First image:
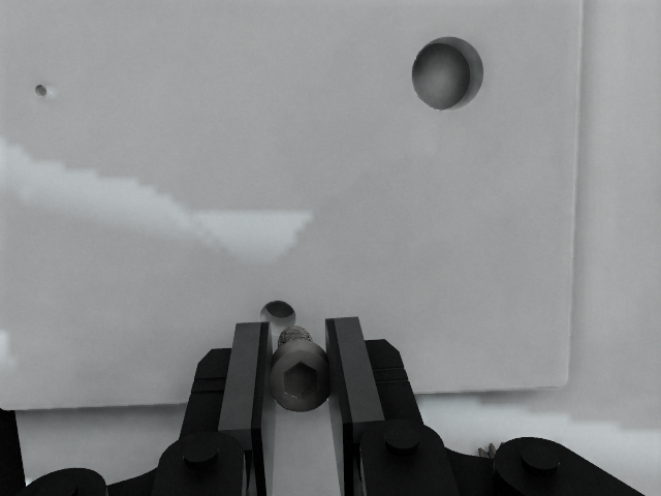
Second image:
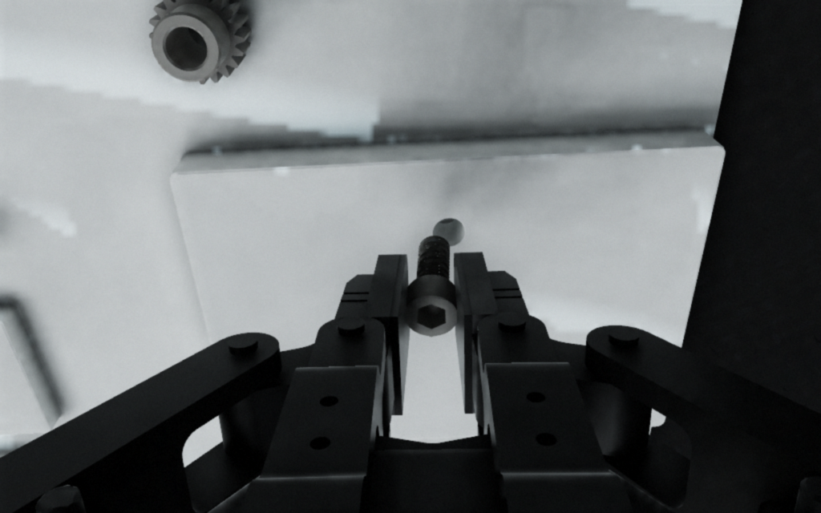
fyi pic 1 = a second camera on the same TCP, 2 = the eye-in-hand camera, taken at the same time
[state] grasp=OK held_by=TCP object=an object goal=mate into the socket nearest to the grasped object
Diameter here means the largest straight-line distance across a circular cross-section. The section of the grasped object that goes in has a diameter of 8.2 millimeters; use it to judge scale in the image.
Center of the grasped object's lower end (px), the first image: [295, 342]
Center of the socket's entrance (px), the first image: [277, 318]
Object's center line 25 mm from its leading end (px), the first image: [300, 376]
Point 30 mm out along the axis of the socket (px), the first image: [267, 363]
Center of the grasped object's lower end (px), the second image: [434, 247]
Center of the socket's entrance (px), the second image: [449, 232]
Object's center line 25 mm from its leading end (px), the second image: [431, 307]
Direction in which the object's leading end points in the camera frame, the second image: [0.06, -0.59, 0.81]
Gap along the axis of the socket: 11.8 mm
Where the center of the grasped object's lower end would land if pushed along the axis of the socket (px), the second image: [431, 226]
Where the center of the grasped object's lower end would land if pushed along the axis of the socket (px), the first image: [297, 326]

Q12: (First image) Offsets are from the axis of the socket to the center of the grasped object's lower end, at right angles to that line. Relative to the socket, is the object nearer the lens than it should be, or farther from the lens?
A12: Farther

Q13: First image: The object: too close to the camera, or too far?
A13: Too far

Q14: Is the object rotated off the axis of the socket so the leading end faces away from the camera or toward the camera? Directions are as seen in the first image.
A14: Away

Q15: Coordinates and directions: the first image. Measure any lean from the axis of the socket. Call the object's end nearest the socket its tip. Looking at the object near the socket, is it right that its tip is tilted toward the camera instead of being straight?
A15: No

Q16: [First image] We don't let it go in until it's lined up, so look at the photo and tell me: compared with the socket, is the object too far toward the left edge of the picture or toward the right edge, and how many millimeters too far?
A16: Toward the right edge, 5.3 mm

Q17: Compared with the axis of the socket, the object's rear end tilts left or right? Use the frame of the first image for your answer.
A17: Right

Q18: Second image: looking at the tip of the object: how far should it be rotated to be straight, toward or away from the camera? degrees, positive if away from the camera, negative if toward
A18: +4°

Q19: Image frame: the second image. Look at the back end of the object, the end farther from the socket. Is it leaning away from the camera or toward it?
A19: Away
